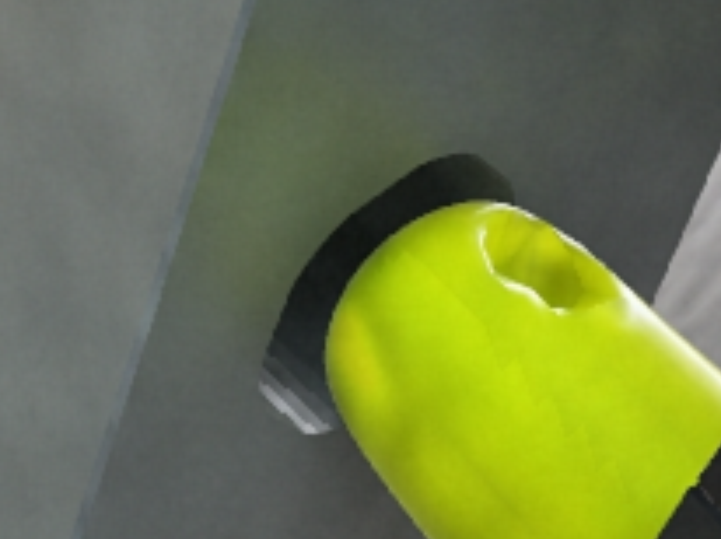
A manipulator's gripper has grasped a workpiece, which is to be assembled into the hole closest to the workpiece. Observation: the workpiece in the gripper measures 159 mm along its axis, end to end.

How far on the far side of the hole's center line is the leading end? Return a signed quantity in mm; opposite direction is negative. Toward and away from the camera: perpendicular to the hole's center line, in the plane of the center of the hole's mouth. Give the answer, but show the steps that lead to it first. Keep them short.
Leading end at [392, 266], hole at [389, 296]
Gap along the axis ≈ 0.6 mm
Pushed straight in, it lands at [387, 262]
Its miss has a component of 24.1 px nearer to the camera
Scale that way ≈ 6.09 px/mm
Offset = 24.1 / 6.09 = 4.0 mm
So: -4.0
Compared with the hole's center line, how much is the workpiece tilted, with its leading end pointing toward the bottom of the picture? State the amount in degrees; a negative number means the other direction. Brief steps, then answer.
Leading end at [392, 266]
20 mm back along its center line: [556, 438]
If it were straight, that would be at [566, 418]
The difference has a component of 21.8 px toward the bottom of the picture
At about 13.22 px/mm, that's 21.8 / 13.22 = 1.6 mm
Its rear end leans asin(1.6 / 20) = 5° that way, so its leading end points toward the top of the picture
So: -5
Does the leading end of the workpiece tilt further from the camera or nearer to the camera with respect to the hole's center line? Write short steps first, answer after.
If it were straight, the workpiece would be seen about 61° from end-on
It's seen about 65° from end-on
Its rear end leans 65 - 61 = 4° further from the camera, so its leading end points nearer to the camera
So: Nearer
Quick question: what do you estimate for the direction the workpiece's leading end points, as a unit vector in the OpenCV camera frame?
[-0.62, -0.69, 0.38]
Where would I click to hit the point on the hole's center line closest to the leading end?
[394, 300]
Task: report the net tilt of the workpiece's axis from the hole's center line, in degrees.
6°
